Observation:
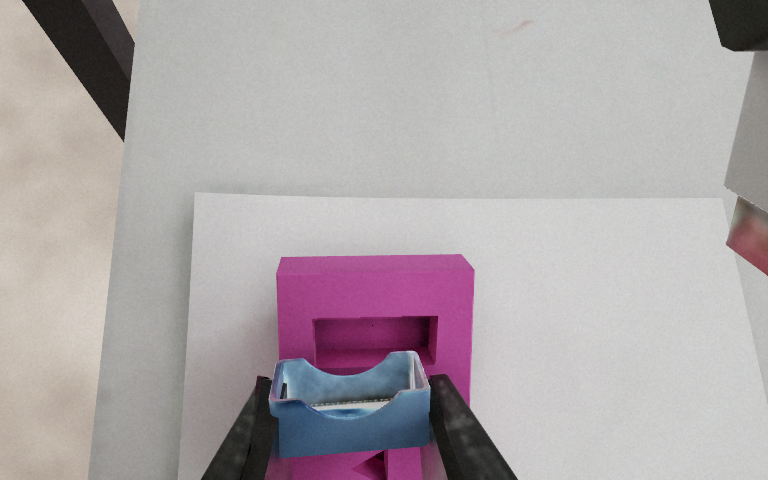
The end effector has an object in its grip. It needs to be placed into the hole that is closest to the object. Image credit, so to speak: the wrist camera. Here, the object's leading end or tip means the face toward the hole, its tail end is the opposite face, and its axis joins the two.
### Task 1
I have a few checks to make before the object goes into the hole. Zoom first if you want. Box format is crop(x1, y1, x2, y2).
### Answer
crop(190, 130, 540, 480)
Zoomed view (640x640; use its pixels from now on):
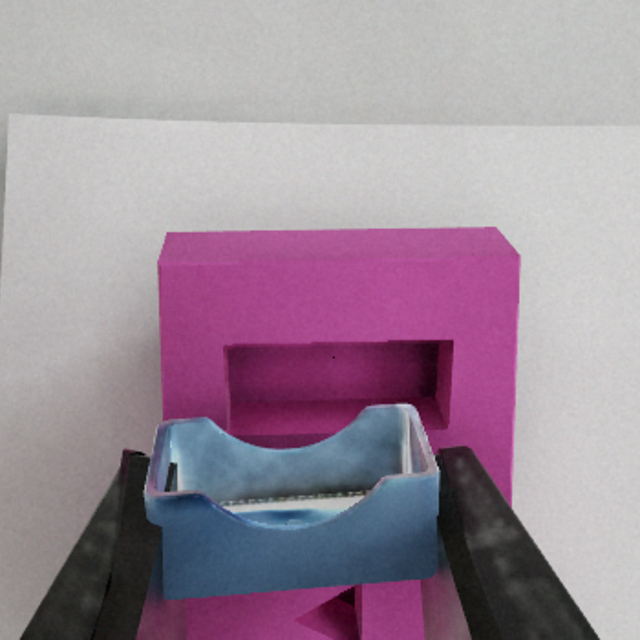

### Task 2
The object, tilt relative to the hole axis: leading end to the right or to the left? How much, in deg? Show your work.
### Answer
Leading end at [289, 457]
10 mm back along its center line: [293, 508]
If it were straight, that would be at [292, 509]
The difference has a component of 0.9 px to the right
At about 11.98 px/mm, that's 0.9 / 11.98 = 0.1 mm
Its tail end leans asin(0.1 / 10) = 1° that way, so its leading end points to the left
Answer: 1° left

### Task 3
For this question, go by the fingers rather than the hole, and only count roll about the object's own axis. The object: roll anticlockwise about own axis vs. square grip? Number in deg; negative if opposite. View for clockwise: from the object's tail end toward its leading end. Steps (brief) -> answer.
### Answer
Across its leading end, its midline runs from [161, 467] to [415, 448]
Square in the fingers, that would run from [161, 464] to [415, 451]
So it's rolled about 1° anticlockwise
Answer: 1

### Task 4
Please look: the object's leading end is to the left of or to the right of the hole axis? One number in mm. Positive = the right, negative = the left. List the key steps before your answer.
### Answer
Leading end at [289, 457], hole at [339, 387]
Gap along the axis ≈ 16.9 mm
Pushed straight in, it lands at [285, 389]
Its miss has a component of 53.7 px to the left
Scale that way ≈ 9.41 px/mm
Offset = 53.7 / 9.41 = 5.7 mm
Answer: -5.7

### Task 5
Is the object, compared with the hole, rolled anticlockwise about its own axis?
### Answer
yes

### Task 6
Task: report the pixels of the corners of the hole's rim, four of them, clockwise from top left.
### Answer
[223, 344], [453, 339], [451, 429], [225, 436]

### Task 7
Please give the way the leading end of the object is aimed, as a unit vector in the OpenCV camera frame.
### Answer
[-0.09, -0.21, 0.97]
